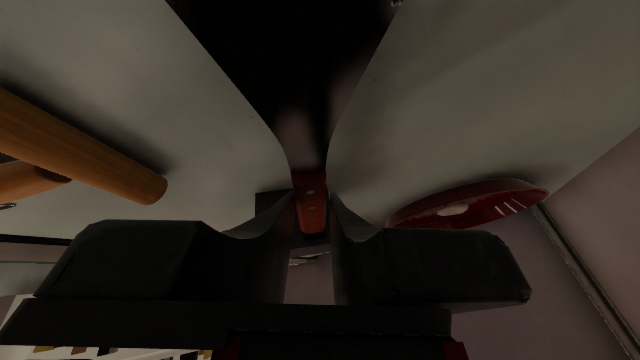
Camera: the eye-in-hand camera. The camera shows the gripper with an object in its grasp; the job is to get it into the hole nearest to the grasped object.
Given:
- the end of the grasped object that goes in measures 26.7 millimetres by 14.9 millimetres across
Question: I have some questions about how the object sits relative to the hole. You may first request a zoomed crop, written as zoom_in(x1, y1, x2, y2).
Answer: zoom_in(260, 170, 360, 270)
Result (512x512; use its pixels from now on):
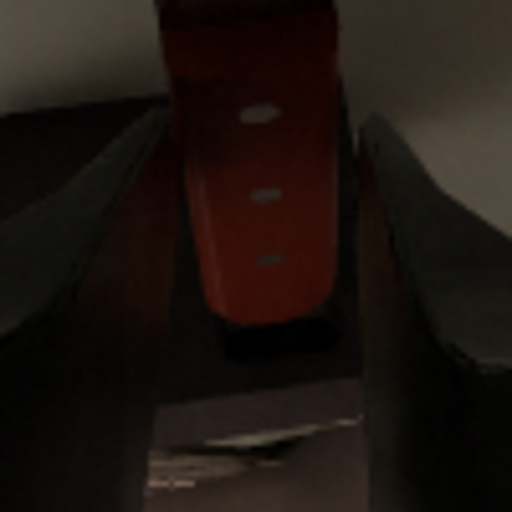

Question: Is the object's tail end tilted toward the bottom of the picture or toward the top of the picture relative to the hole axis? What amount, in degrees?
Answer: 1 degree up

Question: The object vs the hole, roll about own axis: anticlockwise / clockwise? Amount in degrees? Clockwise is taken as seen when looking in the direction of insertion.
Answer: 1 degree anticlockwise

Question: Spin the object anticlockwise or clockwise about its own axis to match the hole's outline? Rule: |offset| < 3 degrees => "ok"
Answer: ok

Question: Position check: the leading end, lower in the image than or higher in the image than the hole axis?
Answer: Higher

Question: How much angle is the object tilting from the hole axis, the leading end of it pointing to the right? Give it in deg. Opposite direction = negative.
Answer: -1
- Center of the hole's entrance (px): (279, 317)
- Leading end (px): (269, 288)
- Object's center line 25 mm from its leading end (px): (266, 251)
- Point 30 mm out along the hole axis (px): (276, 279)
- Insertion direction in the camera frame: [0.00, 0.48, 0.88]
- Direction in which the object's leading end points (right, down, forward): [-0.01, 0.49, 0.87]
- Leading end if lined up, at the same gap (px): (278, 302)
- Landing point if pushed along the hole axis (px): (271, 305)
